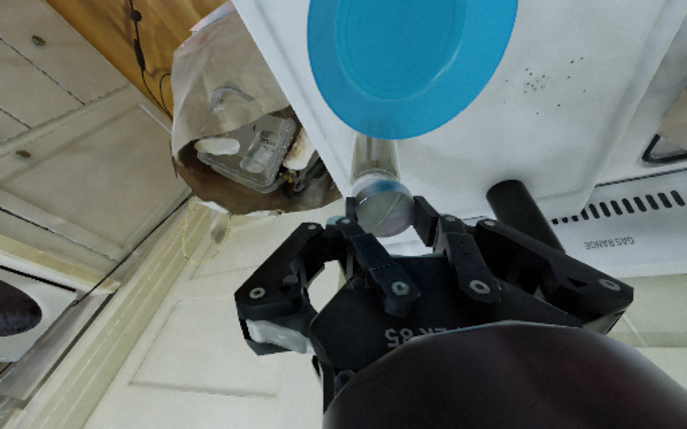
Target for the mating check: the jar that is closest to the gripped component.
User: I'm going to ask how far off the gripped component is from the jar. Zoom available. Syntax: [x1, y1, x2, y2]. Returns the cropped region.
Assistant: [310, 140, 450, 280]
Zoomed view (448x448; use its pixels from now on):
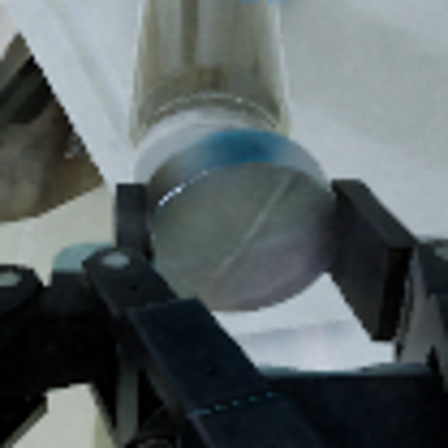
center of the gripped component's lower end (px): [232, 208]
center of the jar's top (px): [208, 182]
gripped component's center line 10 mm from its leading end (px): [239, 234]
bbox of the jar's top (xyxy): [131, 122, 289, 233]
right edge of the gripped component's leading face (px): [327, 198]
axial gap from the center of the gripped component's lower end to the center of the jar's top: 0.0082 m
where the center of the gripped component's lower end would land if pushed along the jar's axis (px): [231, 184]
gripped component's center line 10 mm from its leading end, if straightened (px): [234, 240]
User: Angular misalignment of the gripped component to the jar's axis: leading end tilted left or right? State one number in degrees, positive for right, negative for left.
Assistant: -7
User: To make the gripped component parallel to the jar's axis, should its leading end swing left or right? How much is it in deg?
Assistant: right, 7°
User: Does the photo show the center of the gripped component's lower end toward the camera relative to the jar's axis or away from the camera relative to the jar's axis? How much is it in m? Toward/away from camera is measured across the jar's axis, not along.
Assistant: away, 0.0009 m
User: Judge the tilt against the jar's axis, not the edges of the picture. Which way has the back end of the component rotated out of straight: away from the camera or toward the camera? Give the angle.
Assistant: Toward the camera, 9°
